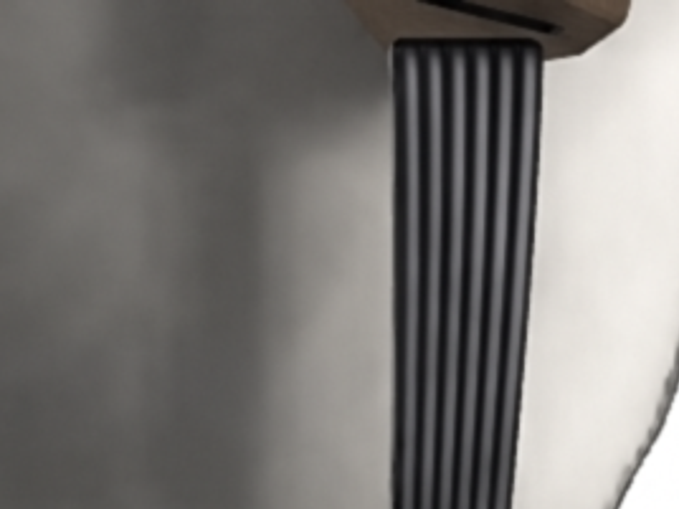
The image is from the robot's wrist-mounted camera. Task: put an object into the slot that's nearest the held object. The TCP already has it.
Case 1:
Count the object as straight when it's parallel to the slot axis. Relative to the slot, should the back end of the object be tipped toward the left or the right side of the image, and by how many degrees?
Toward the left side, 13 degrees
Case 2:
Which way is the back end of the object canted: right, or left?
It's canted right.
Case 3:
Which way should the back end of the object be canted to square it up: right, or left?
It should be canted left.
